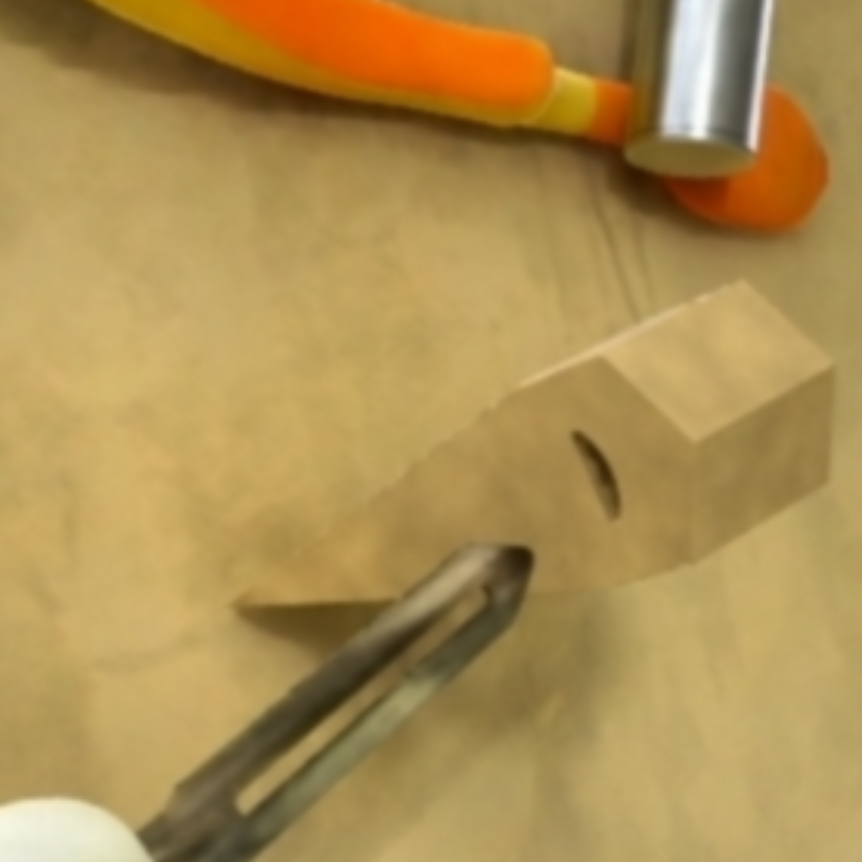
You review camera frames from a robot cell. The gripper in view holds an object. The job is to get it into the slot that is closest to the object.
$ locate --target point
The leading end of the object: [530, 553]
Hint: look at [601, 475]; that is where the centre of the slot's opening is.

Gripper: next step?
Tilt the object's back end 5.9 degrees toward the top of the picture and 6.3 degrees away from the viewer, pivoting on its leading end. Move the object 3 mm toward the top of the picture and 7 mm toward the viewer. Then slide it straight in.
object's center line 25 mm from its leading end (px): [397, 660]
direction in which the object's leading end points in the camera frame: [0.63, -0.49, 0.60]
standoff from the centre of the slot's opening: 7 mm
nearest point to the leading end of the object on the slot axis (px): [558, 499]
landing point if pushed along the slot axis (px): [573, 529]
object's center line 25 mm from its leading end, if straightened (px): [367, 646]
